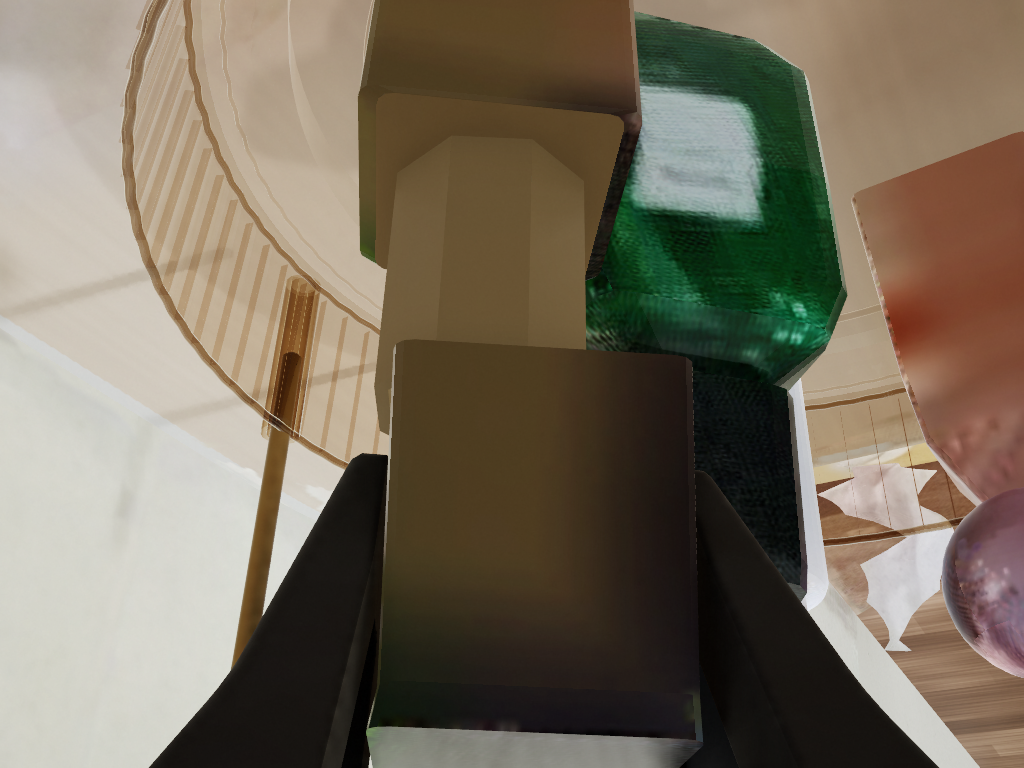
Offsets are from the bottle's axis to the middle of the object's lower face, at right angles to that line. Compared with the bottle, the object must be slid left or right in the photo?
Left
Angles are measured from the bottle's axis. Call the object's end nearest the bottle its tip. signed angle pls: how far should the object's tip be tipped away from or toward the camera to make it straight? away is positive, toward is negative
+2.9°
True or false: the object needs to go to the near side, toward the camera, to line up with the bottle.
False
